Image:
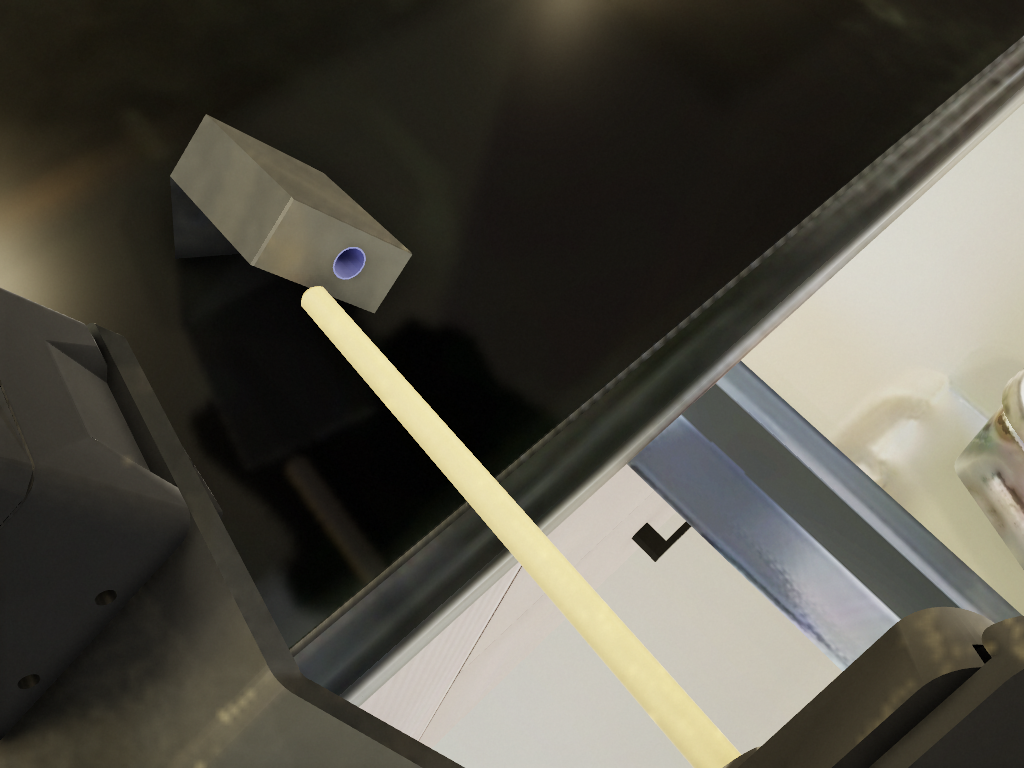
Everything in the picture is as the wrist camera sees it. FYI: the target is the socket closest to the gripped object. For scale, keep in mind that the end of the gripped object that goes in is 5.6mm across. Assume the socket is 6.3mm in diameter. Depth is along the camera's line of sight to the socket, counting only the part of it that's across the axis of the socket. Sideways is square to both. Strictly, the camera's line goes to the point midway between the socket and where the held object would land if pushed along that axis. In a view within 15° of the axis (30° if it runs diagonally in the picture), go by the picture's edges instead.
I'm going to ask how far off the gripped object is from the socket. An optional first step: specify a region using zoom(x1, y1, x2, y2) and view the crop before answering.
zoom(180, 180, 400, 400)
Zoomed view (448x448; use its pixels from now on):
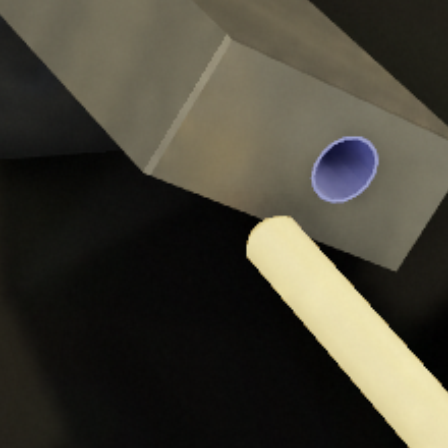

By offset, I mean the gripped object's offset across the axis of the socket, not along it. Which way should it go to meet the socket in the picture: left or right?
Right

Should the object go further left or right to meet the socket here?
right

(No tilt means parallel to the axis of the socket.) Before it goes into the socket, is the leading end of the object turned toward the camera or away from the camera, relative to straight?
toward
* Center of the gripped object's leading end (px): (264, 231)
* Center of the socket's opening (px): (345, 169)
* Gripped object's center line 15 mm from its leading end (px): (361, 343)
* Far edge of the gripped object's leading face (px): (275, 241)
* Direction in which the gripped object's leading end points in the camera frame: [-0.64, -0.69, 0.34]
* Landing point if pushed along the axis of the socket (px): (250, 216)
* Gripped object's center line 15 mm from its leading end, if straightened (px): (344, 315)
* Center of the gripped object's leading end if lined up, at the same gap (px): (359, 183)
